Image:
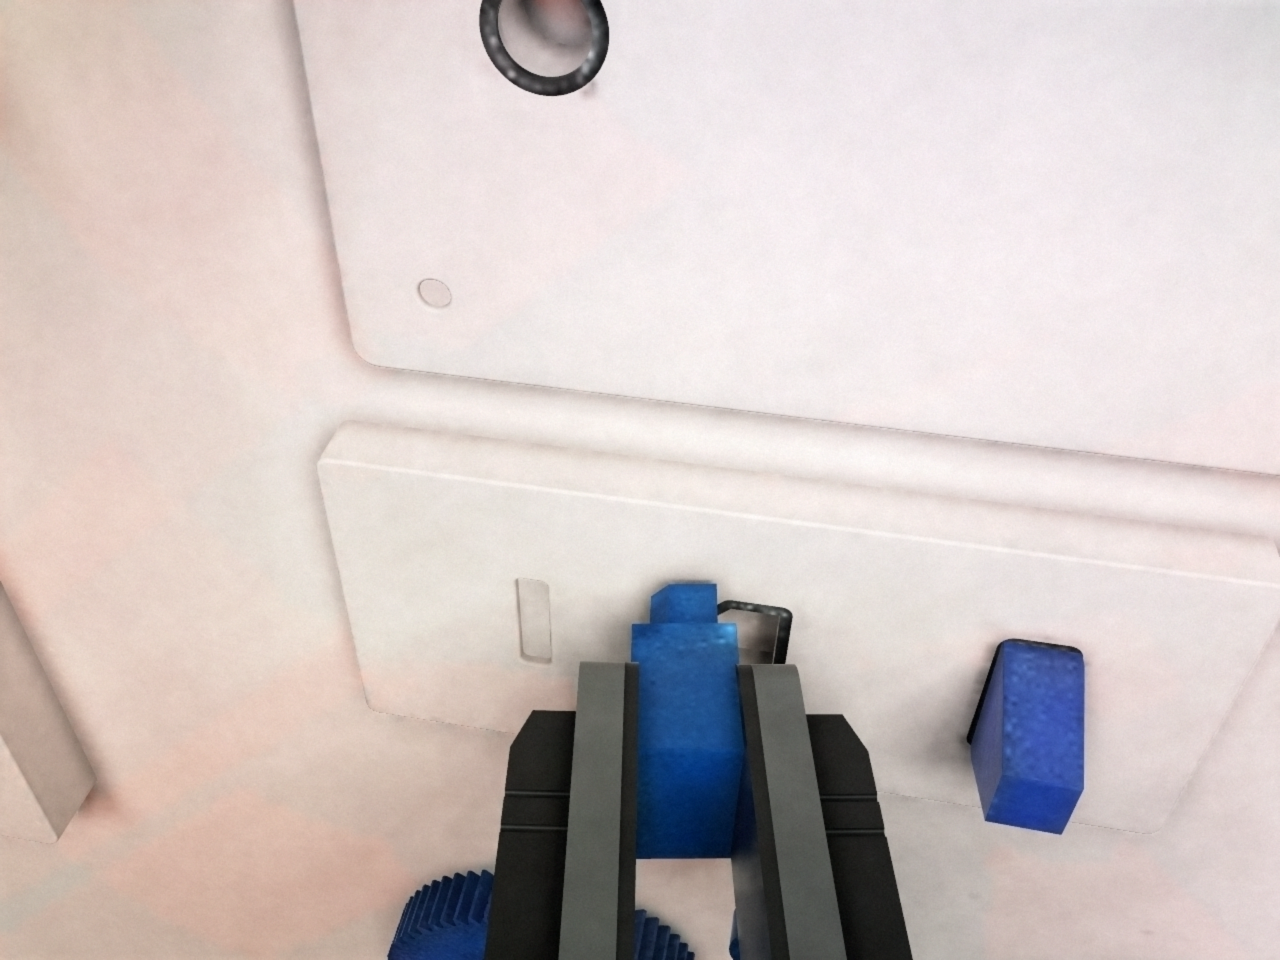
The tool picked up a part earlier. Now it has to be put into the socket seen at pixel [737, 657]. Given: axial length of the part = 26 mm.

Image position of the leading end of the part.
(681, 629)
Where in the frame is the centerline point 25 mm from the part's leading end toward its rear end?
(686, 796)
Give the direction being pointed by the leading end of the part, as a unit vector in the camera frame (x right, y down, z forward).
[0.00, -0.65, 0.76]
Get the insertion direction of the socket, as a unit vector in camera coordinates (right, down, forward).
[0.17, -0.64, 0.75]
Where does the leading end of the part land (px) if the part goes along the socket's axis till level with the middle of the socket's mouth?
(684, 614)
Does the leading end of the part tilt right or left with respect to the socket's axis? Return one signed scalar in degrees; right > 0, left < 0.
-10
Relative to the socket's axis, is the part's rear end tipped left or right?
Right
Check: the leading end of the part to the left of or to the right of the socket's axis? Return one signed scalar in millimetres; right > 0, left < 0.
-7.8
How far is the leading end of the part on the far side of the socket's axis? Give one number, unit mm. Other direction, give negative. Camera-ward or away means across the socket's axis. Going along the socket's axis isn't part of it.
-6.5
